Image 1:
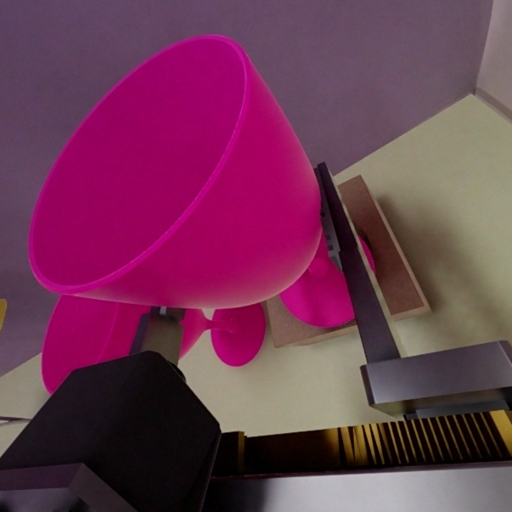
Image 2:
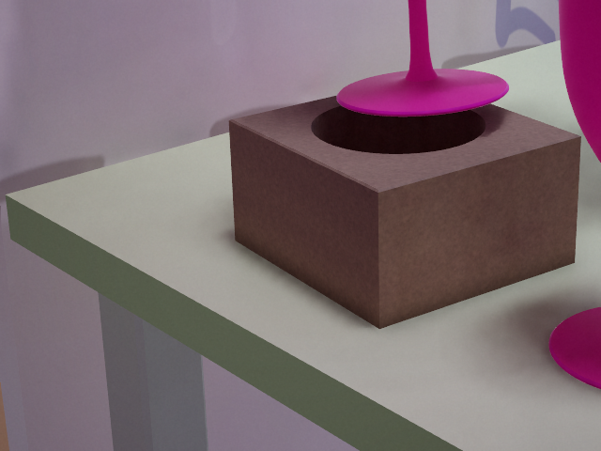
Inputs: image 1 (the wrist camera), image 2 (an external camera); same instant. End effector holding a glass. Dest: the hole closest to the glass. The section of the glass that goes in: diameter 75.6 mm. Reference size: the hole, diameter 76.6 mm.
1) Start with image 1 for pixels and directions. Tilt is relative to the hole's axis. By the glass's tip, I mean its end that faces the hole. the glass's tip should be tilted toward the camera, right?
yes

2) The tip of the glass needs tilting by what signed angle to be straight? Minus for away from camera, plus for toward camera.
+2°

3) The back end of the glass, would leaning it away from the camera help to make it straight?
Yes

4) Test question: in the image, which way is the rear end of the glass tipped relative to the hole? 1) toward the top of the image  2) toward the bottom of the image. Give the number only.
1

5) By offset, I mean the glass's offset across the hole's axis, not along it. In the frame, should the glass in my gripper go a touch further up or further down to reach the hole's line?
up

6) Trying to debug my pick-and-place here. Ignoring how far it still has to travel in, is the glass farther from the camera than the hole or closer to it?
Closer
